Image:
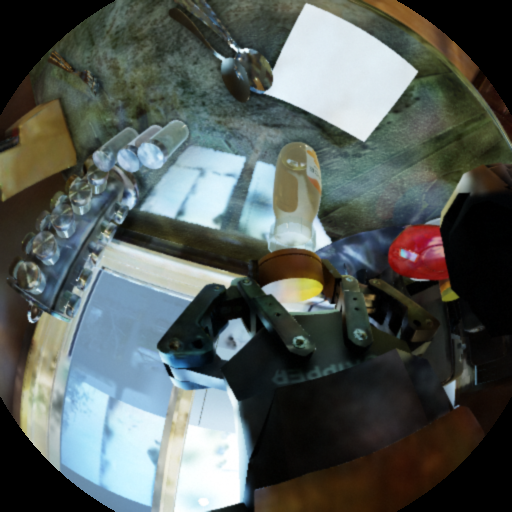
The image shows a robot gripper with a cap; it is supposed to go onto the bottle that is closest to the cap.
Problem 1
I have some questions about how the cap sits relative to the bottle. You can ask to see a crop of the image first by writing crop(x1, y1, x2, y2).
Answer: crop(230, 170, 370, 310)
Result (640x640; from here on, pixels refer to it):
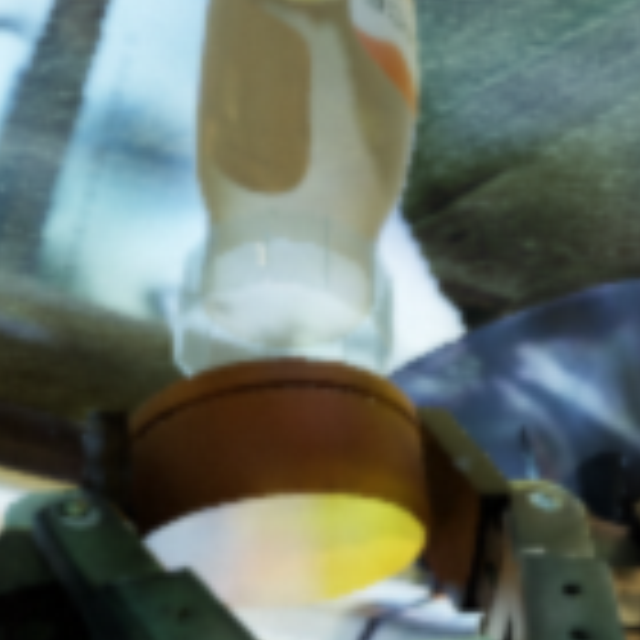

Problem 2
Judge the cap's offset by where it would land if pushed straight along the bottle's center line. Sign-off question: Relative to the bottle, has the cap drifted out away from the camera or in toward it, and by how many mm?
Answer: In toward the camera, 15.6 mm

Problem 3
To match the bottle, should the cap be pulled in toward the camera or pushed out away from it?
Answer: Pushed out

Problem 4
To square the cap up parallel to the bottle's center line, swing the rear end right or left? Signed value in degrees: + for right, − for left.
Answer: -10

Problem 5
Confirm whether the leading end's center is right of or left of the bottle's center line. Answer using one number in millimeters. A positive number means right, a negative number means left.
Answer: -1.0
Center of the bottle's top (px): x=281, y=354
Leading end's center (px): x=268, y=439
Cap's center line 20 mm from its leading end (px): x=278, y=540
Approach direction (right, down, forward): [0.17, -0.83, 0.53]
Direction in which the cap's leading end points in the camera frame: [0.00, -0.83, 0.56]
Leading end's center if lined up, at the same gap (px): x=270, y=480
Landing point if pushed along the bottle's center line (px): x=280, y=308
